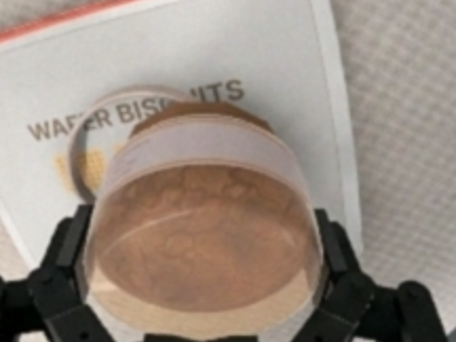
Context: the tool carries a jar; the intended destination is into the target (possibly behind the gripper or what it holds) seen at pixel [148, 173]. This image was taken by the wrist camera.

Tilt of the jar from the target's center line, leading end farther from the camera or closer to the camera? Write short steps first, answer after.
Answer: If it were straight, the jar would be seen about 32° from end-on
It's seen about 40° from end-on
Its rear end leans 40 - 32 = 8° farther from the camera, so its leading end points closer to the camera
Answer: Closer

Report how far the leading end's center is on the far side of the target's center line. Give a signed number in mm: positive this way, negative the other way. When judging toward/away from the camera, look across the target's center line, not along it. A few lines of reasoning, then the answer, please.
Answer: Leading end at [202, 174], target at [148, 173]
Gap along the axis ≈ 8.9 mm
Pushed straight in, it lands at [203, 164]
Its miss has a component of 19.2 px closer to the camera
Scale that way ≈ 1.83 px/mm
Offset = 19.2 / 1.83 = 10.5 mm
Answer: -10.5

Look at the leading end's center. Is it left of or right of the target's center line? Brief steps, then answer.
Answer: Leading end at [202, 174], target at [148, 173]
Gap along the axis ≈ 8.9 mm
Pushed straight in, it lands at [203, 164]
Its miss has a component of 52.6 px right
Scale that way ≈ 2.15 px/mm
Offset = 52.6 / 2.15 = 24.5 mm
Answer: Right

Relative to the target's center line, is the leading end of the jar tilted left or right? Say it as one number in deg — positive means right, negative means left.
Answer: -4

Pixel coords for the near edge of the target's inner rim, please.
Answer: [159, 97]

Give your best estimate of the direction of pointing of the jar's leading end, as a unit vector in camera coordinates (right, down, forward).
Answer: [0.06, -0.53, 0.84]

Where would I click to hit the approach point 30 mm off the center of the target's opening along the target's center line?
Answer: [137, 210]
